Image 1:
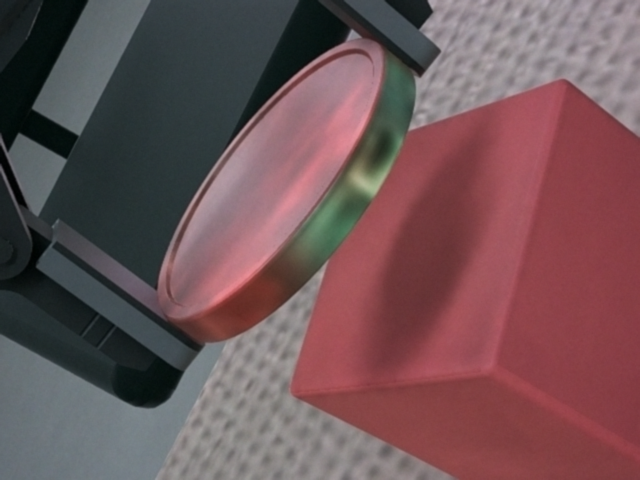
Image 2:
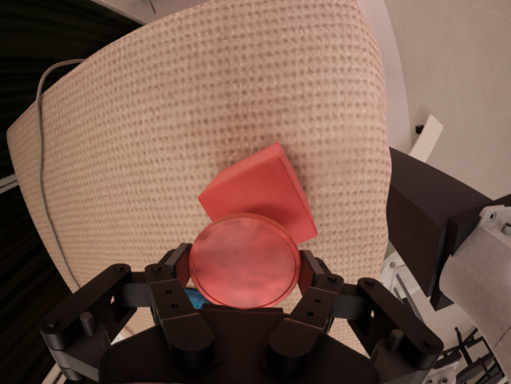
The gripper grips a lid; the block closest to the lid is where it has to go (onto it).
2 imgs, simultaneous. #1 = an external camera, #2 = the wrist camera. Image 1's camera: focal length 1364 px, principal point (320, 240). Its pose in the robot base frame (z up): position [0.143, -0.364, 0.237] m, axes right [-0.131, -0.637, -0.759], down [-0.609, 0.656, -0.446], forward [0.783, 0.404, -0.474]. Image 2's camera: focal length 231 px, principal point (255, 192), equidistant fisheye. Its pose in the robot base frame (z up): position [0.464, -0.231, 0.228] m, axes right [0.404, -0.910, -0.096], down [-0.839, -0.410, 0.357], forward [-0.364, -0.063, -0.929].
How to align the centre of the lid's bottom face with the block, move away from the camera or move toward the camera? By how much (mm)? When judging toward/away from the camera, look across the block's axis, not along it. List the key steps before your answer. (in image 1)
Image 1: leading end at (296, 198), block at (416, 242)
Image 2: leading end at (244, 264), block at (257, 217)
Let g be the gap along the axis, d the offset away from image 1's camera, and s the offset downward in image 1
s ≈ 5.3 mm
In image 1 it looks 25.7 mm out along the axis: 0.85 g + 0.53 d - 0.01 s = 25.7
In image 2 it looks 31.4 mm out along the axis: 0.47 g - 0.87 d + 0.17 s = 31.4
Solving: g = 39.0 mm, d = -14.0 mm
Answer: Away, 14.0 mm
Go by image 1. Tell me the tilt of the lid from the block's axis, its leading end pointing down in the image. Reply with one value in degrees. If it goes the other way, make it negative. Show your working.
Leading end at (296, 198)
10 mm back along its center line: (259, 170)
If it were straight, that would be at (258, 176)
The difference has a component of 5.4 px up in the image
At about 4.93 px/mm, that's 5.4 / 4.93 = 1.1 mm
Its back end leans asin(1.1 / 10) = 6° that way, so its leading end points down in the image
Answer: 6
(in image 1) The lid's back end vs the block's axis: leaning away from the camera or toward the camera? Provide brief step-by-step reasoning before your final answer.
Leading end at (296, 198)
10 mm back along its center line: (259, 170)
If it were straight, that would be at (258, 176)
The difference has a component of 2.6 px away from the camera
At about 2.06 px/mm, that's 2.6 / 2.06 = 1.3 mm
Its back end leans asin(1.3 / 10) = 7° that way, so its leading end points toward the camera
Answer: Away
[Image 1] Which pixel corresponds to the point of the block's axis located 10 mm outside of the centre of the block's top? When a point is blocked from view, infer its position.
(384, 222)
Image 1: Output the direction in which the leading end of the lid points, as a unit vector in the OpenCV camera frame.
[0.74, 0.57, 0.36]
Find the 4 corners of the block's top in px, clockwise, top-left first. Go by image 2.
(194, 197), (277, 154), (318, 236), (242, 266)
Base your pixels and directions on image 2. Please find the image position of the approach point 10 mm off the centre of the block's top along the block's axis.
(256, 223)
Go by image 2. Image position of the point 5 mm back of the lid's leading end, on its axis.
(244, 268)
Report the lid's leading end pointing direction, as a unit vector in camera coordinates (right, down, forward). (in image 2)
[-0.01, -0.24, 0.97]
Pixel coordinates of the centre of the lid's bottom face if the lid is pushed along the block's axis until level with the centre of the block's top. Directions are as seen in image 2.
(251, 233)
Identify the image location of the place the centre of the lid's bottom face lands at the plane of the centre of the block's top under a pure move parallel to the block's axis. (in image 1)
(433, 280)
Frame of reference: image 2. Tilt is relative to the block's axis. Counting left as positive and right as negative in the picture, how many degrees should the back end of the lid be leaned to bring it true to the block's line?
5°
